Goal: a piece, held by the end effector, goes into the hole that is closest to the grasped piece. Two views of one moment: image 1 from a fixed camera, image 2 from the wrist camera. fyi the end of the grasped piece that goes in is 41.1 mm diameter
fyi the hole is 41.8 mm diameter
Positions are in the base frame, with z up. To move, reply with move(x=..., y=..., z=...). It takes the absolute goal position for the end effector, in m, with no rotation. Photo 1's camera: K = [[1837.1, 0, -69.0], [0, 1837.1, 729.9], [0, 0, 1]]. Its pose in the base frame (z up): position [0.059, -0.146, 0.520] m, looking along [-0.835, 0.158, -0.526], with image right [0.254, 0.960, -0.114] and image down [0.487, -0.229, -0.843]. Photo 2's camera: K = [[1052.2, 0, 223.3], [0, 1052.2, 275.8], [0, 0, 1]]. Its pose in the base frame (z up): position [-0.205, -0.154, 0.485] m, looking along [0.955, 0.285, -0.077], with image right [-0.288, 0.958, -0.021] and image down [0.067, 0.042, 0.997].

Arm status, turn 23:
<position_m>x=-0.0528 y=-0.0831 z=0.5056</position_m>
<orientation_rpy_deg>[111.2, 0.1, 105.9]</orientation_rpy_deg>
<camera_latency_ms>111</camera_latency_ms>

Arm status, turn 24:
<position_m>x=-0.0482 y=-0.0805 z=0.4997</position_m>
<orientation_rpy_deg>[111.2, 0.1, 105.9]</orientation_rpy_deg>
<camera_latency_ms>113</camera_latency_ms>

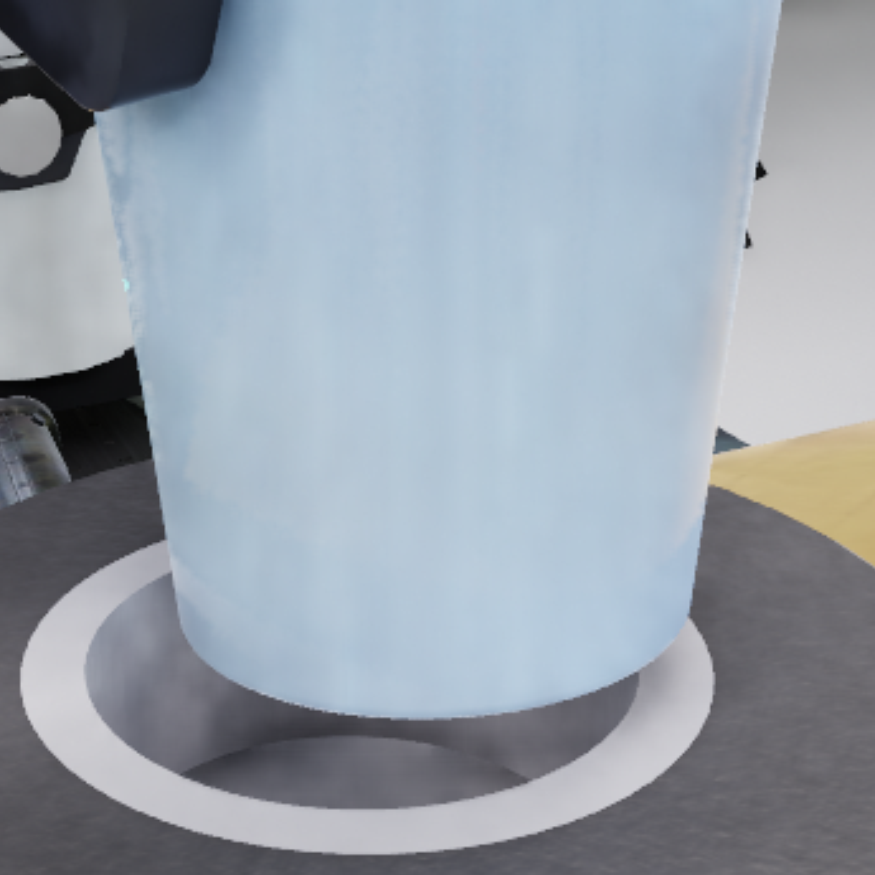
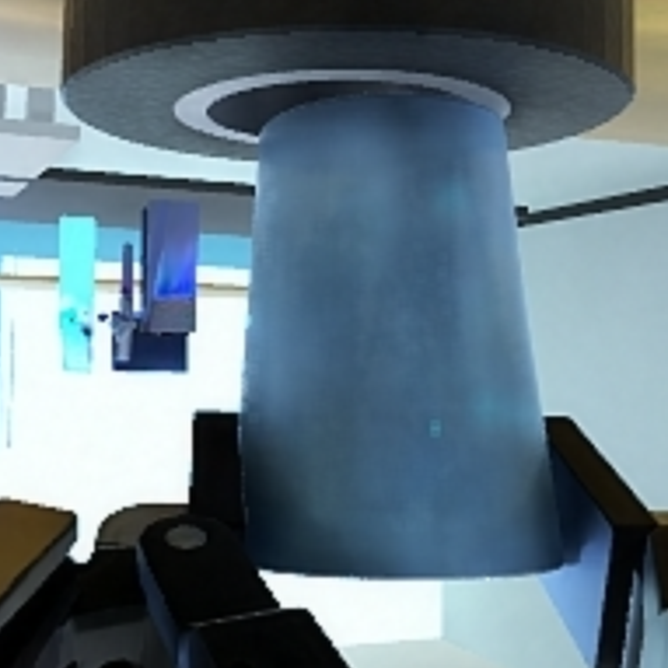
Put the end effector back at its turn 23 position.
move(x=-0.0528, y=-0.0831, z=0.5056)
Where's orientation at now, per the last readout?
[111.2, 0.1, 105.9]
